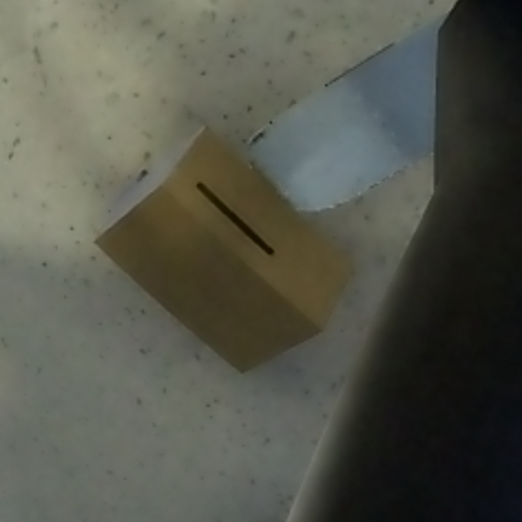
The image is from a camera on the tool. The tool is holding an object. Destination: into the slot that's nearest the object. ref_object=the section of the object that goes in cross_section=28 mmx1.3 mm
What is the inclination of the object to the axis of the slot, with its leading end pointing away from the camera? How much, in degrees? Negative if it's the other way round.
7

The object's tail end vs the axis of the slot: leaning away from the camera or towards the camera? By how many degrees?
towards, 7°

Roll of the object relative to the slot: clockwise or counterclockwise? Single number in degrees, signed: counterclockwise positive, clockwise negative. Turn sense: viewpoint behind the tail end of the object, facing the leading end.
-4

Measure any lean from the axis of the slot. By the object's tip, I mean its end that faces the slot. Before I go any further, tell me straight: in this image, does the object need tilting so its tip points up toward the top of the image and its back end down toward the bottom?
No

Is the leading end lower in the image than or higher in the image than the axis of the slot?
higher

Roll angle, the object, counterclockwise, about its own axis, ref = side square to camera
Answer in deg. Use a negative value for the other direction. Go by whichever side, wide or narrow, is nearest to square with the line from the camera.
14
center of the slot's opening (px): (235, 219)
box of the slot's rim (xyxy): [196, 183, 274, 255]
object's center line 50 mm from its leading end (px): (360, 126)
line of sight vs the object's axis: 34°
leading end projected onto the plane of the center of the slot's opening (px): (236, 209)
